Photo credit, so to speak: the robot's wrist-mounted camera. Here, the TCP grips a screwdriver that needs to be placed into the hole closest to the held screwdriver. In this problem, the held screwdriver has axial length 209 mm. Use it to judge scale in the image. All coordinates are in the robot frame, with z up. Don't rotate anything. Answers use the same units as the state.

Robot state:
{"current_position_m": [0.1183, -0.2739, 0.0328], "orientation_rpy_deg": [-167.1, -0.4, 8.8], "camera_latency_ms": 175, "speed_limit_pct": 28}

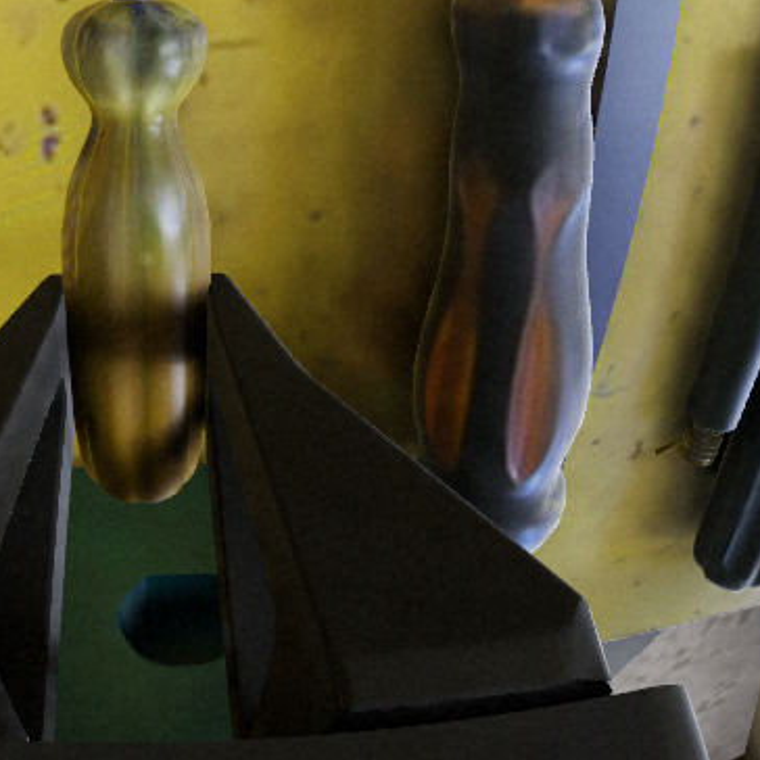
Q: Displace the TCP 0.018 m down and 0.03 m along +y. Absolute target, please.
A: [0.1183, -0.2439, 0.0148]
